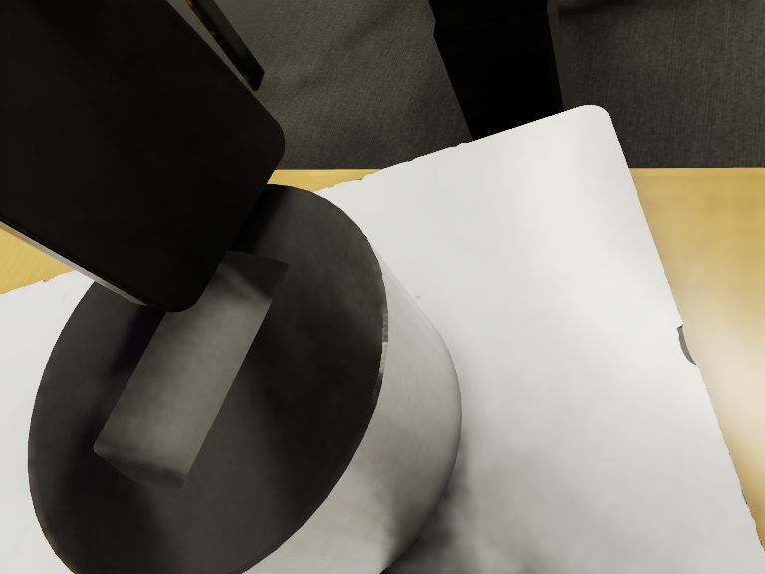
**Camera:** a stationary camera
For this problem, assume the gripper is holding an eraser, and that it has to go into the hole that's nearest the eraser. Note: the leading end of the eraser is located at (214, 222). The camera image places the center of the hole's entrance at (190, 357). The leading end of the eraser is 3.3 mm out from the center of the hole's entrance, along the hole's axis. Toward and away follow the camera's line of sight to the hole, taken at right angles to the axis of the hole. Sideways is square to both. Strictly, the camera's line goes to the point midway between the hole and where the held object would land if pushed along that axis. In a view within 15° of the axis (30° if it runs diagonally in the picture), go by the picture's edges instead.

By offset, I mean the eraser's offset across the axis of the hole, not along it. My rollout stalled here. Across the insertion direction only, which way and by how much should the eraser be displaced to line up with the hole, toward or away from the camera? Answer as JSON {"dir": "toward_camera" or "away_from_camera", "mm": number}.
{"dir": "toward_camera", "mm": 18.4}

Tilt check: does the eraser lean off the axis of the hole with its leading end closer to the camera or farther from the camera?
closer

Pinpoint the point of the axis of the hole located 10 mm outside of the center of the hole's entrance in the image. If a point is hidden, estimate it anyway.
(159, 341)

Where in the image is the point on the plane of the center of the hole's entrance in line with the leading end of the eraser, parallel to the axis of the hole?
(222, 229)

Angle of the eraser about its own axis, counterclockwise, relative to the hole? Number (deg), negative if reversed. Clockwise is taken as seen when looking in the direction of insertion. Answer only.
-3.3

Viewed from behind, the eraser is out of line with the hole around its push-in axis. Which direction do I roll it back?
Counterclockwise

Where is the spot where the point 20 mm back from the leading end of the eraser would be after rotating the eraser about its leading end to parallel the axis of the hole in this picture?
(157, 172)

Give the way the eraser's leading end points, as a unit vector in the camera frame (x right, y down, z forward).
[0.52, 0.49, 0.70]

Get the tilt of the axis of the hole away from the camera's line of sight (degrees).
46.0

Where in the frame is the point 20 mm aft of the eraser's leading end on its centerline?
(148, 171)

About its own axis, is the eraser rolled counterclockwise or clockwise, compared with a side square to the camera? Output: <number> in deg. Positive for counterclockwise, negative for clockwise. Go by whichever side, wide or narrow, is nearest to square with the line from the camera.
+16.3
